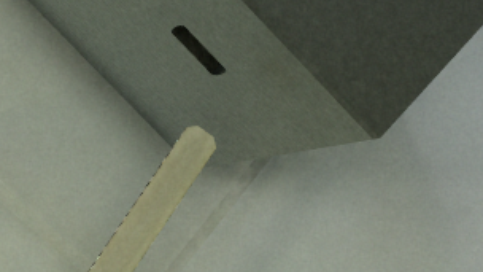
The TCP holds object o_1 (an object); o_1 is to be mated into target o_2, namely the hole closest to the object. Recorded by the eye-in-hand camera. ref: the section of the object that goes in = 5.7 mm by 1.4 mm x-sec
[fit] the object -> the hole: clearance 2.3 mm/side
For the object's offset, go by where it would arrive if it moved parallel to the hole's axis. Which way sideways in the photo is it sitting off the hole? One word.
right

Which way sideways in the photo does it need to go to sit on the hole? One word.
left

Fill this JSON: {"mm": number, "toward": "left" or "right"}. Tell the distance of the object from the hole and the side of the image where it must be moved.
{"mm": 9, "toward": "left"}

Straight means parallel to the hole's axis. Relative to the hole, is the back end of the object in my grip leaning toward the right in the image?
Yes

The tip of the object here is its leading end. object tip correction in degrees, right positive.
8
